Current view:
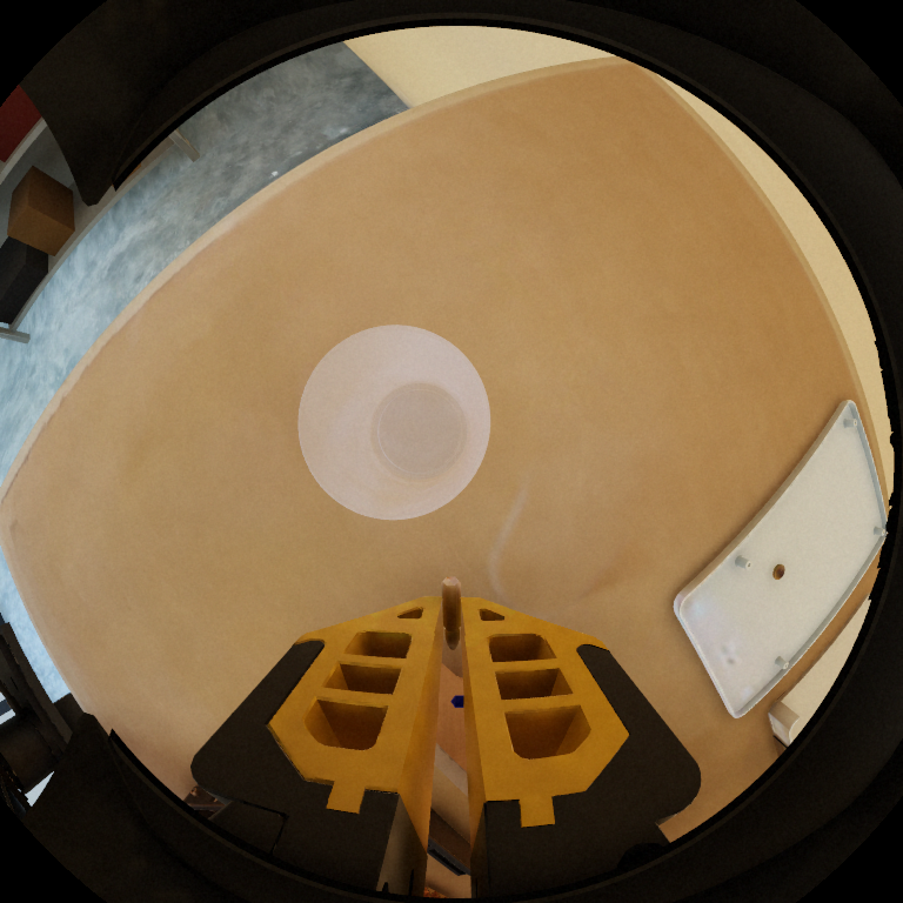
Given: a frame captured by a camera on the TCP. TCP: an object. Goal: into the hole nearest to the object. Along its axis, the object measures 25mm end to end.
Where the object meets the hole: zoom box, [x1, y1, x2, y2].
[350, 590, 580, 820]
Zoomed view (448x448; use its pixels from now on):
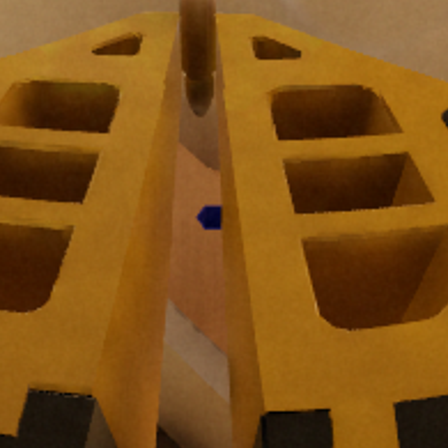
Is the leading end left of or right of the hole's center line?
left
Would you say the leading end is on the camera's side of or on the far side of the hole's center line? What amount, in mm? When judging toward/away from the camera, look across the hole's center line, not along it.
camera's side, 3.2 mm
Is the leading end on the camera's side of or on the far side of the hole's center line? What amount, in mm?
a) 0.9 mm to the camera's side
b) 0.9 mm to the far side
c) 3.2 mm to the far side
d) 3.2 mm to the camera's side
d
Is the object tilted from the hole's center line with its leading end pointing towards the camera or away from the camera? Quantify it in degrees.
away, 1°
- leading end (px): (200,112)
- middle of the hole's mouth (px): (213,217)
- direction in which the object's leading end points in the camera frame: [0.02, 0.92, 0.40]
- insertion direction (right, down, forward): [0.00, 0.92, 0.38]
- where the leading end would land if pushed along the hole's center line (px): (199,232)
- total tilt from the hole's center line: 2°
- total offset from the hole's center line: 3.9 mm
